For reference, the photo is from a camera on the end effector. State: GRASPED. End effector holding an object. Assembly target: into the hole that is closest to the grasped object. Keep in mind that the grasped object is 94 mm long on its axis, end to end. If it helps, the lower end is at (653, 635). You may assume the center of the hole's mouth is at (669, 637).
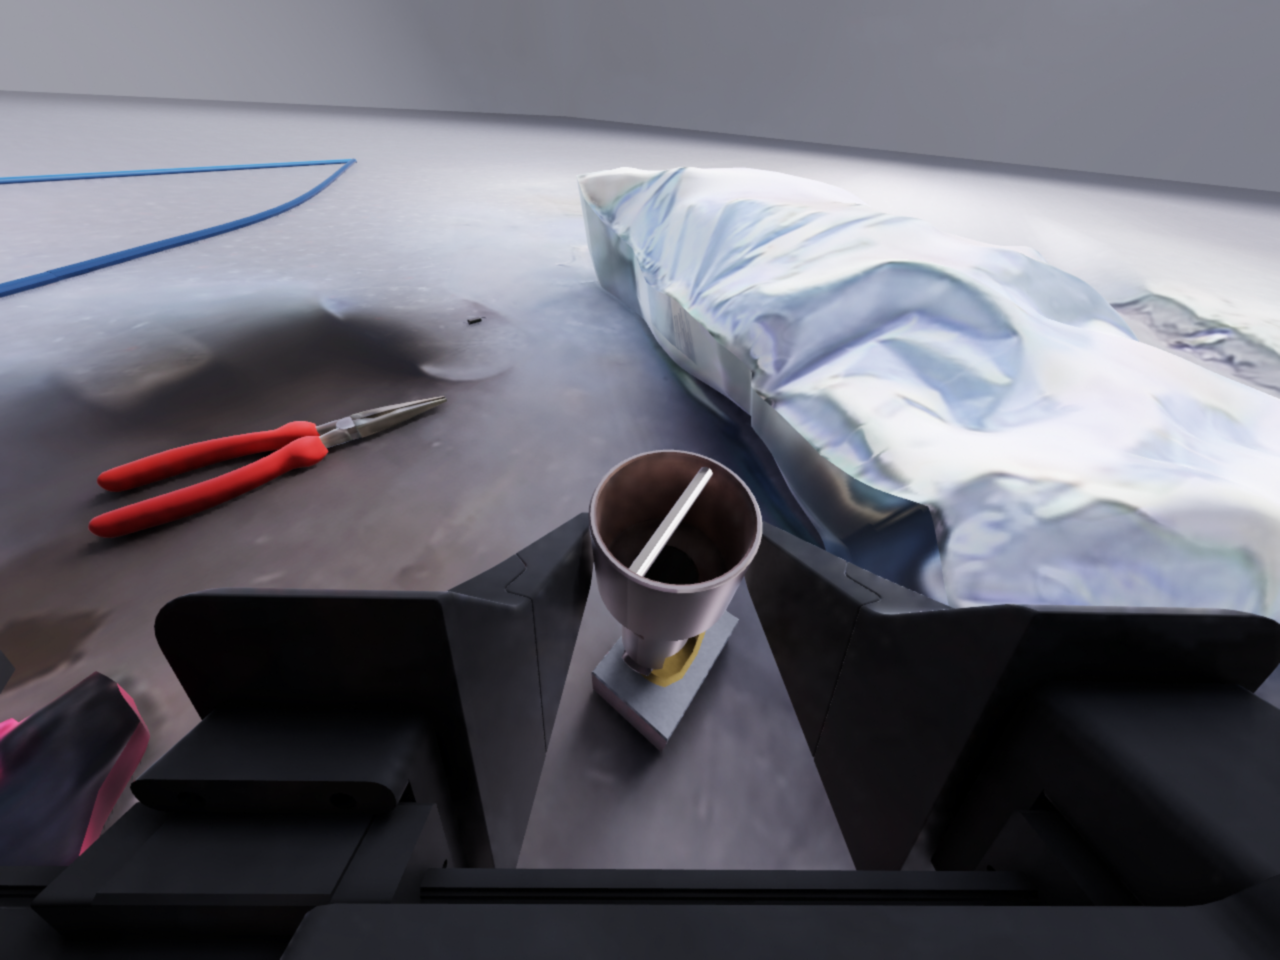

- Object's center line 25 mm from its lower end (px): (657, 614)
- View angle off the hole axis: 23°
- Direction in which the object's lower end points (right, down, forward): [-0.03, 0.65, 0.76]
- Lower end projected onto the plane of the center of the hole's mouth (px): (652, 638)
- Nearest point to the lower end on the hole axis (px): (670, 633)
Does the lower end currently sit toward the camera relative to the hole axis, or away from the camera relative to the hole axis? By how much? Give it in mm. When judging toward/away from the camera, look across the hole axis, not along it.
Toward, 3.0 mm
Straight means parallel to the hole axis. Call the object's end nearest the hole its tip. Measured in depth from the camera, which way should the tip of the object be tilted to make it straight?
Toward the camera
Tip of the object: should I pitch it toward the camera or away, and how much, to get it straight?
Toward, 5°
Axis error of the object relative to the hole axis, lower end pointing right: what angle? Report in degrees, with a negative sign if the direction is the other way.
1
